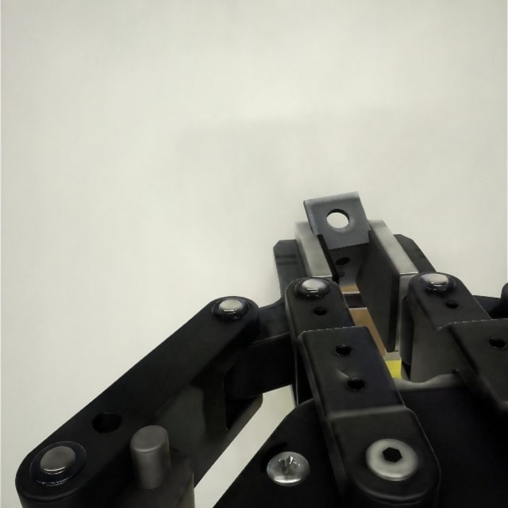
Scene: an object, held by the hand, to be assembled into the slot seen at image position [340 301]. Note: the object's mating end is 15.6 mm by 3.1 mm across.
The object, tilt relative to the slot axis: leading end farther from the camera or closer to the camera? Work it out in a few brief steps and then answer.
If it were straight, the object would be seen about 21° from end-on
It's seen about 27° from end-on
Its back end leans 27 - 21 = 6° farther from the camera, so its leading end points closer to the camera
Final answer: Closer

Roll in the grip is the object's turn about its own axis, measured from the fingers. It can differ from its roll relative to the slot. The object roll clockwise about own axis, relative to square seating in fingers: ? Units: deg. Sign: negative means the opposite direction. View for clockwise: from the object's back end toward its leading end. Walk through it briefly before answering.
Across its leading end, its midline runs from (308, 289) to (357, 280)
Square in the fingers, that would run from (307, 286) to (358, 283)
So it's rolled about 8° counterclockwise
Final answer: -8

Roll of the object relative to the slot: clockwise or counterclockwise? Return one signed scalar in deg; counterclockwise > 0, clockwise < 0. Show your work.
Across its leading end, its midline runs from (308, 289) to (357, 280)
Matched to the slot, that would run from (307, 285) to (358, 283)
So it's rolled about 9° counterclockwise
Final answer: 9

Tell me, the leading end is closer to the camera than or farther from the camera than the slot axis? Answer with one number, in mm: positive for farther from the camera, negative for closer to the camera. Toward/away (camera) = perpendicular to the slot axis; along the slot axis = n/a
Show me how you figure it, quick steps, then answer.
Leading end at (333, 284), slot at (340, 301)
Gap along the axis ≈ 29.7 mm
Pushed straight in, it lands at (324, 312)
Its miss has a component of 16.0 px closer to the camera
Scale that way ≈ 2.66 px/mm
Offset = 16.0 / 2.66 = 6.0 mm
Final answer: -6.0

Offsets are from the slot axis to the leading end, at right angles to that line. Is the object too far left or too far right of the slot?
left

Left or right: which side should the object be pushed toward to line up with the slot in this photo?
right
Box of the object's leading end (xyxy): [307, 275, 358, 293]
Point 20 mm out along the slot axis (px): (347, 282)
